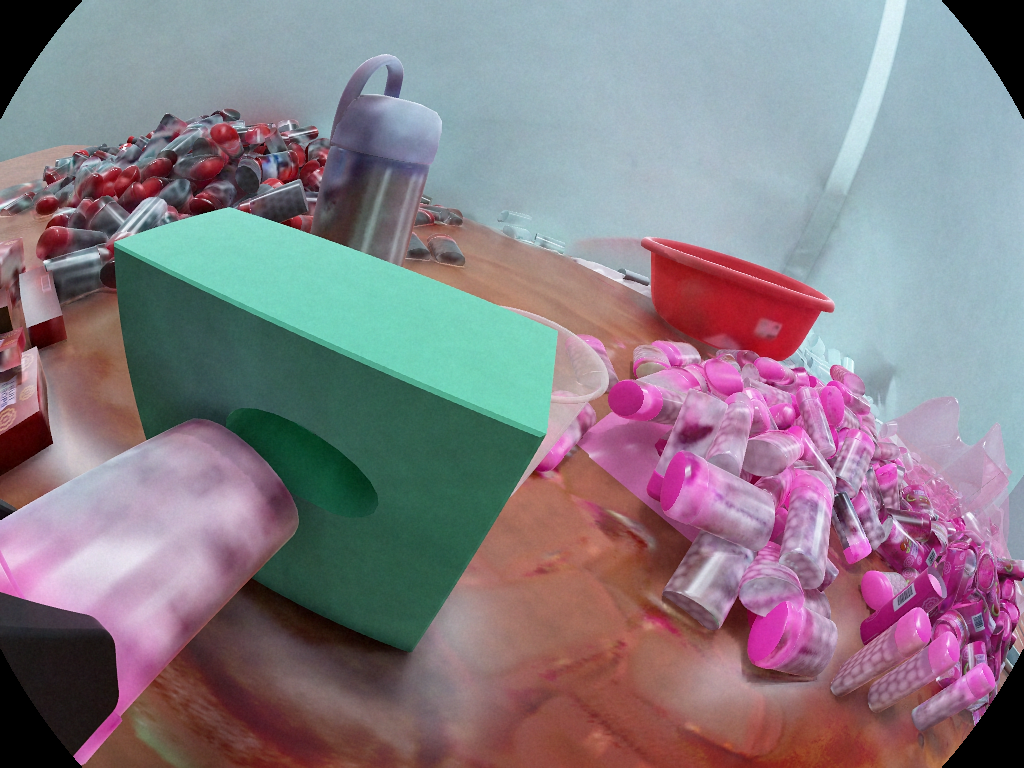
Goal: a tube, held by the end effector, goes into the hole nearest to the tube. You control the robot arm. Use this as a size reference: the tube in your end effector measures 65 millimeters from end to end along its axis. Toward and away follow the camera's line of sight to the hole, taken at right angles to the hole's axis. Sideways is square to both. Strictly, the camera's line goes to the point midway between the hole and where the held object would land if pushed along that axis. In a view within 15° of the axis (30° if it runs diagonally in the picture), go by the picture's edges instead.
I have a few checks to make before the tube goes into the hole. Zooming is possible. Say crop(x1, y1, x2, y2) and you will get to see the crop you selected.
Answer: crop(30, 230, 510, 710)
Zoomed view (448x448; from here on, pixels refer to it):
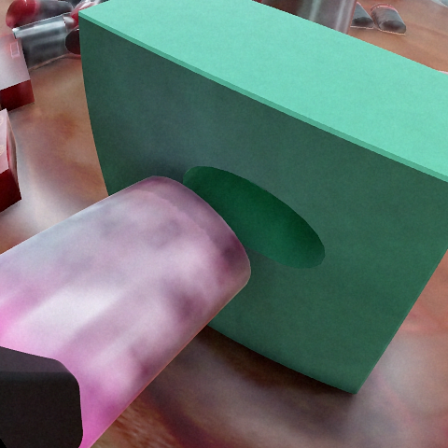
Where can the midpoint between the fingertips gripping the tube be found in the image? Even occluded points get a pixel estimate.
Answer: (21, 341)
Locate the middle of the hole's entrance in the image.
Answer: (247, 216)
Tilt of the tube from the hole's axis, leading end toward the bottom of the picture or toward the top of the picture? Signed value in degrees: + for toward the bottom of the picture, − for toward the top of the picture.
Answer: 11
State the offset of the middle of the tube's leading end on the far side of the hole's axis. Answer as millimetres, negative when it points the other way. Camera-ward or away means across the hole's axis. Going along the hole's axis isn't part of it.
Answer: 11.0
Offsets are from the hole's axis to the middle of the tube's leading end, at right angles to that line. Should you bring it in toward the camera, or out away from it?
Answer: In toward the camera
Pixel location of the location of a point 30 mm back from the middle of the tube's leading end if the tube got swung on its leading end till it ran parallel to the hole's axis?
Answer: (109, 328)
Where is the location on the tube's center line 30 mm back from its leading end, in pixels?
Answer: (88, 299)
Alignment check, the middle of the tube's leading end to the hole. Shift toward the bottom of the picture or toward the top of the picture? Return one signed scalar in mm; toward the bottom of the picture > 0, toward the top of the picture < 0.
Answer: 7.7
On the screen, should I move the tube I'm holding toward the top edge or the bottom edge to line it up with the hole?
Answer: bottom
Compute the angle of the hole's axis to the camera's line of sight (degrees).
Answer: 56°
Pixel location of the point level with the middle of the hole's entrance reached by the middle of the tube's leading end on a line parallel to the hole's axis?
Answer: (205, 211)
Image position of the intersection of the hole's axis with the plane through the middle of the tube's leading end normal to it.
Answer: (234, 232)
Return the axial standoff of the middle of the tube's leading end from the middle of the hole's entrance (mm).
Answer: 5.0 mm
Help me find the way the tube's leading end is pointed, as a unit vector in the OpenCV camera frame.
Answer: [0.17, -0.28, 0.94]
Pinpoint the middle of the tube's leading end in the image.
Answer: (192, 225)
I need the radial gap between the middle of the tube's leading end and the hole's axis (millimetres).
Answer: 13.5 mm
